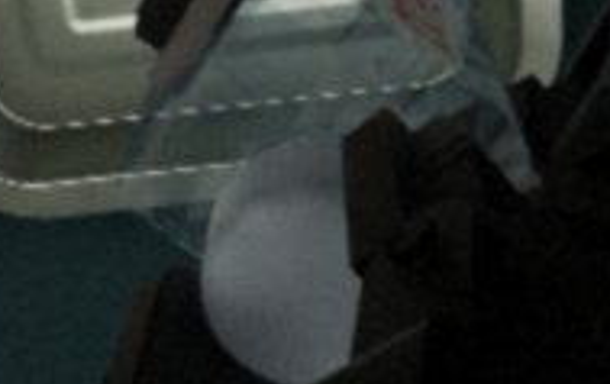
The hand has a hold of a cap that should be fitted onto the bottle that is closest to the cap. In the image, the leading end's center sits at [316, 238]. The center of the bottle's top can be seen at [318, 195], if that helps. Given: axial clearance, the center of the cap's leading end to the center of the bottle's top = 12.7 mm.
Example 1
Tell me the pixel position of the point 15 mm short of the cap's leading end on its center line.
[315, 292]
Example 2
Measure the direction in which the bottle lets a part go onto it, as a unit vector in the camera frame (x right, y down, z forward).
[0.05, -0.46, 0.89]
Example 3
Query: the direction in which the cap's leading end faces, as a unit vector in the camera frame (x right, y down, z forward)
[0.05, -0.39, 0.92]
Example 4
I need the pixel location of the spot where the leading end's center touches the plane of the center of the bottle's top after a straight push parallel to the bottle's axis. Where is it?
[317, 194]
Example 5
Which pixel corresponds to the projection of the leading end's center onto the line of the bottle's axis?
[318, 239]
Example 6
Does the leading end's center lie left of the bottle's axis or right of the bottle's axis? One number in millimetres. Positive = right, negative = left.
-0.2
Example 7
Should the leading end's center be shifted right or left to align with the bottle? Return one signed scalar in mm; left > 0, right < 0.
-0.2
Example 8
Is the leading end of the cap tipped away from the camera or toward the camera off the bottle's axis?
away
